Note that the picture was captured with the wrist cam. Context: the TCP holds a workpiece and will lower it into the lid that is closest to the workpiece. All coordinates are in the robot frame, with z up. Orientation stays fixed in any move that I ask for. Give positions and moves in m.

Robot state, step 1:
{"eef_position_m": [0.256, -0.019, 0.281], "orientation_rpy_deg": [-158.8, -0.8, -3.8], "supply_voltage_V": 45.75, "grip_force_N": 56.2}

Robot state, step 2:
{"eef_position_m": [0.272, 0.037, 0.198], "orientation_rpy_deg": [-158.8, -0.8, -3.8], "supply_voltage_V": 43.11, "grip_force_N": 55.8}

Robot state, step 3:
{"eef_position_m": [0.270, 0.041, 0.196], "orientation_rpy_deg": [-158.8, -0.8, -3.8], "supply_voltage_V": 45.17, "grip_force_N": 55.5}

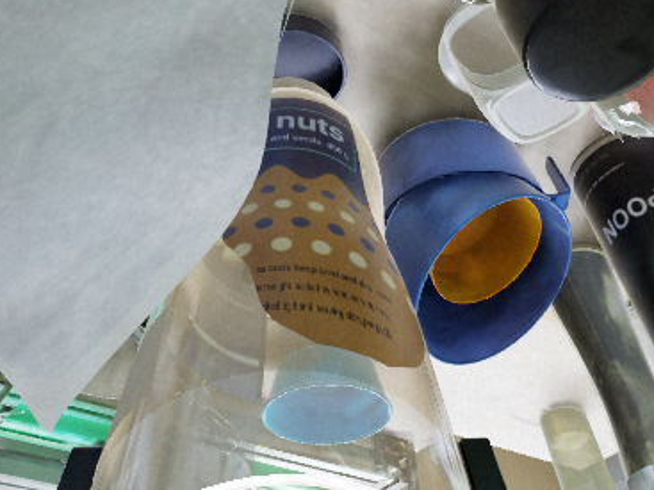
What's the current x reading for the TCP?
0.270 m
